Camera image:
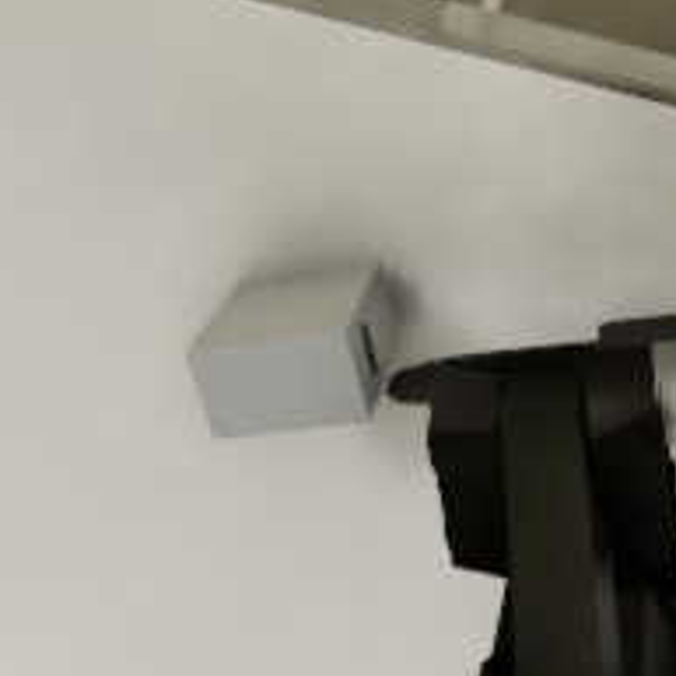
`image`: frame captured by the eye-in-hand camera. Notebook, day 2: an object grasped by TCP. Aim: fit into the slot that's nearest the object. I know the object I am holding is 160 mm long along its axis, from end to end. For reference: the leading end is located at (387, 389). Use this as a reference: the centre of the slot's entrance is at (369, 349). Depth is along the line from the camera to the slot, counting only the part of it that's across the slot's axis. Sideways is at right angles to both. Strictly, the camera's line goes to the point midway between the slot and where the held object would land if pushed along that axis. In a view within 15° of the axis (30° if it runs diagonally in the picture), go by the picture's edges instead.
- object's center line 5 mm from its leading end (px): (407, 386)
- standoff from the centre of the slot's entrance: 0.0025 m
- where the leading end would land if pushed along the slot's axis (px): (377, 390)
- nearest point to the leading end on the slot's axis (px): (379, 348)

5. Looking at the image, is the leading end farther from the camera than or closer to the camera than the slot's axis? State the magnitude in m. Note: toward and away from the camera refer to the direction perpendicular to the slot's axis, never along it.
Unclear from this view: probably between 0.0020 m closer and 0.0080 m farther. I'd look again from closer, or from another side.
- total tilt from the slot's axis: 1 degree
